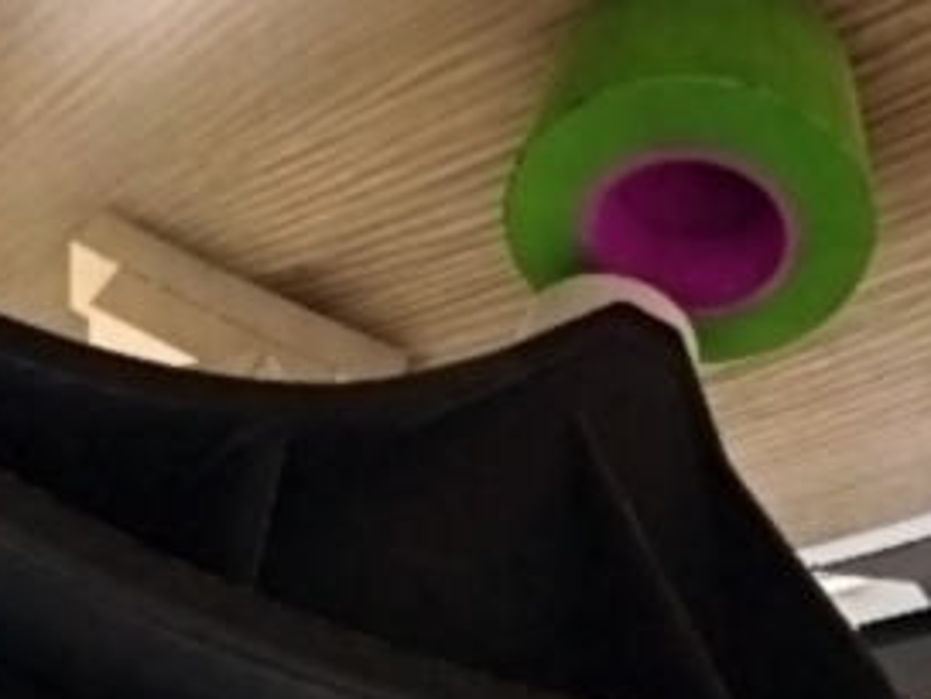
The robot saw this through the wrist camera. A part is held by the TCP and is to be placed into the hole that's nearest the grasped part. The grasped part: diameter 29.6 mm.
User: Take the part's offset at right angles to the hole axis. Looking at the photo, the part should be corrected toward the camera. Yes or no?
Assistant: Yes
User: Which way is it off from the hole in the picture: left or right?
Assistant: Left
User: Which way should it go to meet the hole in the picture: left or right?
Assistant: Right
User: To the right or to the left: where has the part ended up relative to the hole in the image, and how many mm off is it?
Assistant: To the left, 10.5 mm
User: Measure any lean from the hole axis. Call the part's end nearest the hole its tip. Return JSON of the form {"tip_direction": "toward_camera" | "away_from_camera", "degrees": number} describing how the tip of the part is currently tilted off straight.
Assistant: {"tip_direction": "away_from_camera", "degrees": 8}
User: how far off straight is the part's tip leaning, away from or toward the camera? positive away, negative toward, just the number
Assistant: +8°
